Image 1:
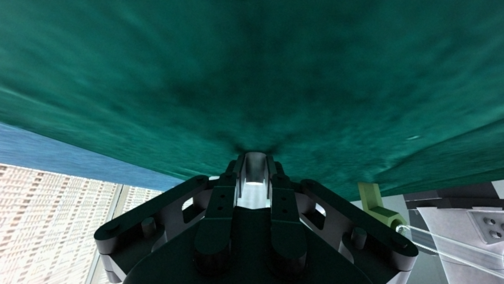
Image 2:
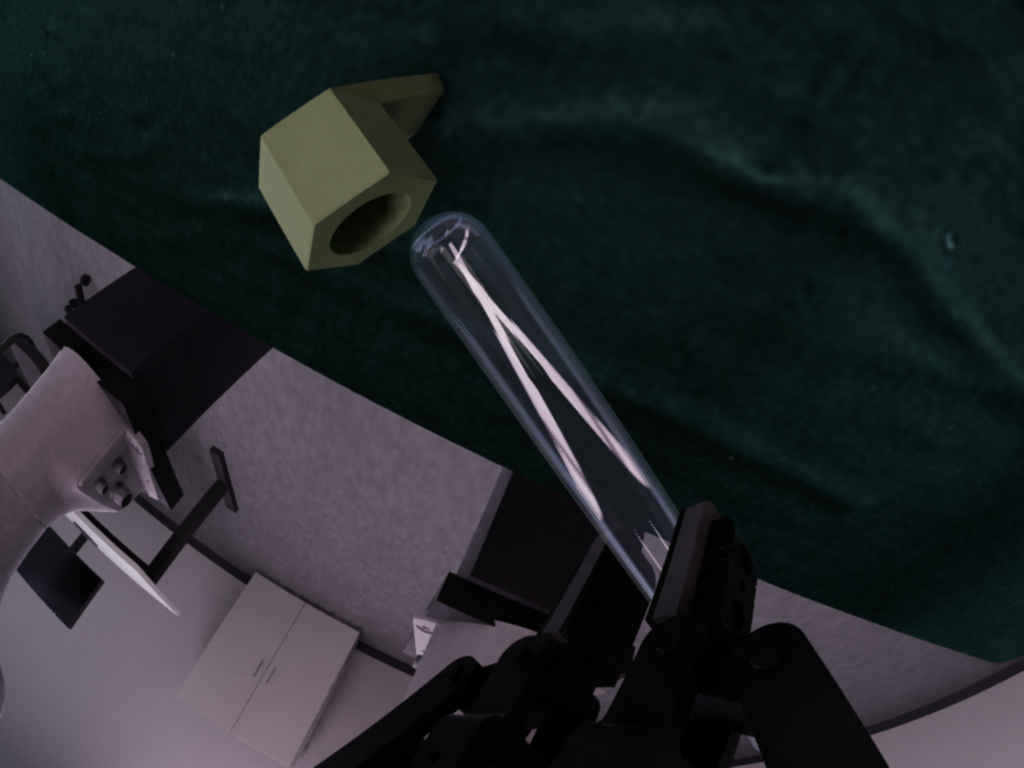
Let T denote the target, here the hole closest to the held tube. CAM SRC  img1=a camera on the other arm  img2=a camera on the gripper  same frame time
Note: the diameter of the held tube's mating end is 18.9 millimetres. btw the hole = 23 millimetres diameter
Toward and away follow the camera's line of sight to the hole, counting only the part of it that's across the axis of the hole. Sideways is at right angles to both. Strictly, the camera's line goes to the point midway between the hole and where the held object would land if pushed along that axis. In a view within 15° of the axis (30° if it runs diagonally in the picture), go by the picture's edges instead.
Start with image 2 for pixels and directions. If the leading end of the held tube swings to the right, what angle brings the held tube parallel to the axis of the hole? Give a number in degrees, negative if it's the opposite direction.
1
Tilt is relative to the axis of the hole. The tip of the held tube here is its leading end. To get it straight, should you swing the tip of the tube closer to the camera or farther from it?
farther
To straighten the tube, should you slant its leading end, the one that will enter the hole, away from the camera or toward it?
away
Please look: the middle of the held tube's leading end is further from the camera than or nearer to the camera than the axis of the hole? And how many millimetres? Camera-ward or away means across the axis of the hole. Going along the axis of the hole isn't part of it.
nearer, 7 mm
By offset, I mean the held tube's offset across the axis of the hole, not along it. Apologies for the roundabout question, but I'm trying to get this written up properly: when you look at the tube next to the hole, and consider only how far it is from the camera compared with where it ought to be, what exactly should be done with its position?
Move it farther from the camera
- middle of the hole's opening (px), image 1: (396, 227)
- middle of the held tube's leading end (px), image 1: (397, 229)
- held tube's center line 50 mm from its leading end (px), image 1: (452, 248)
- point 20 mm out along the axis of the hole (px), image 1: (413, 234)
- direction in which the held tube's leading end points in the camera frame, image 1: [-0.27, 0.11, 0.96]
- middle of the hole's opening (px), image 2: (371, 224)
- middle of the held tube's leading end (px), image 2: (428, 220)
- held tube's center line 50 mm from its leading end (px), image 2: (556, 402)
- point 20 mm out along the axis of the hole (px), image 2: (413, 288)
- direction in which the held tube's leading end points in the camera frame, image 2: [-0.57, -0.81, -0.08]
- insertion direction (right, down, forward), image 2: [-0.57, -0.82, -0.01]
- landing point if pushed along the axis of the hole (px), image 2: (404, 186)
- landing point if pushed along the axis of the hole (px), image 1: (389, 225)
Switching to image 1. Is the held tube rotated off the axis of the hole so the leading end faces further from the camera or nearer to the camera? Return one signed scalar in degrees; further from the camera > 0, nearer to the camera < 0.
-1
